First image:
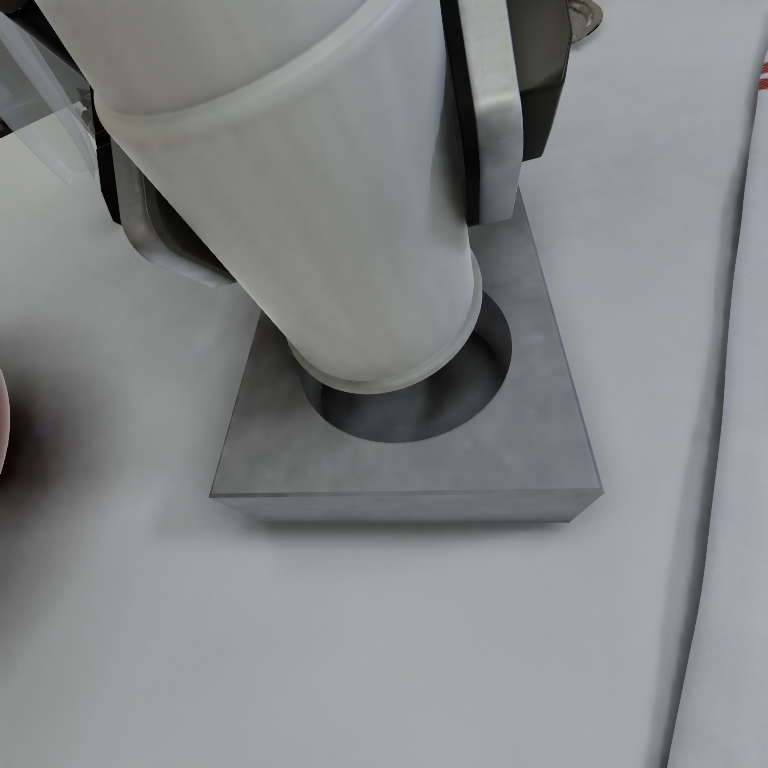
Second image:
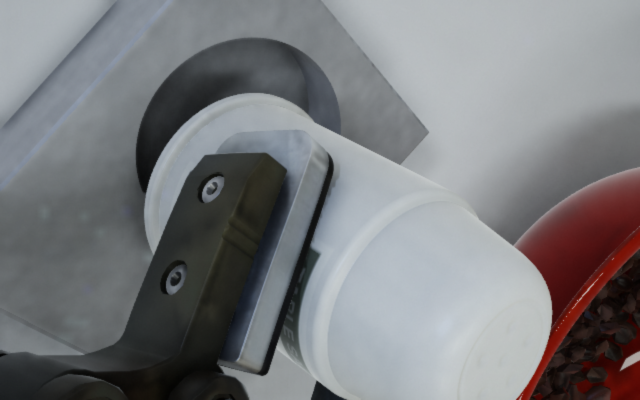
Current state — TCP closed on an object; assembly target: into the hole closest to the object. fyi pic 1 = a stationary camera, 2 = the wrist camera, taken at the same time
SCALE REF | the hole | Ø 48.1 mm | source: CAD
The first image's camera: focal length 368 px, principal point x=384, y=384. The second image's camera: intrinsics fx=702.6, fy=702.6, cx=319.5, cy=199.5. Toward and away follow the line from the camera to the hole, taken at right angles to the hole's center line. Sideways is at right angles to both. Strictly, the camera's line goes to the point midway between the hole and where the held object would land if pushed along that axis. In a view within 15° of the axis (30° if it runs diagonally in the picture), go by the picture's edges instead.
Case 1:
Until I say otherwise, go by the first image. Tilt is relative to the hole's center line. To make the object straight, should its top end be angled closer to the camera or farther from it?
It should be angled farther from the camera.
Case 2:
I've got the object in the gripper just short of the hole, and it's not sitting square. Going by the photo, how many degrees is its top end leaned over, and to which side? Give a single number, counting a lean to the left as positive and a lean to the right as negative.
7.1°
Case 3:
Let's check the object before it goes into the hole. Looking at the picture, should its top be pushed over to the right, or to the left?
Right
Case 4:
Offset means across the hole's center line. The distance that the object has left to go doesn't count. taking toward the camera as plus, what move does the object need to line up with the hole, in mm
+9 mm
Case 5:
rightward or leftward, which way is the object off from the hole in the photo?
leftward
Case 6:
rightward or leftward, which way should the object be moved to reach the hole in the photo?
rightward
